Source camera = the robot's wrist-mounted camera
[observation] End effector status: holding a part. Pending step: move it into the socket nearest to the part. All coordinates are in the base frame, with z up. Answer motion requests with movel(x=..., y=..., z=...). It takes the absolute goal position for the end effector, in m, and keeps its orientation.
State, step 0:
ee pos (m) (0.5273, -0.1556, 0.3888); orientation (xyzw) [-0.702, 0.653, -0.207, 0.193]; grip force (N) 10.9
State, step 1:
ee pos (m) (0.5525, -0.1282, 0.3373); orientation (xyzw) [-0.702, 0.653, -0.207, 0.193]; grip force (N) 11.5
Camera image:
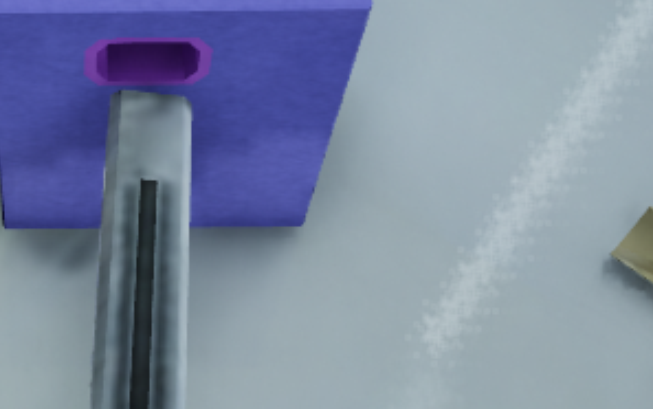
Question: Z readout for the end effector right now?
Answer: 0.3373 m
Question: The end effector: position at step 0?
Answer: (0.5273, -0.1556, 0.3888)
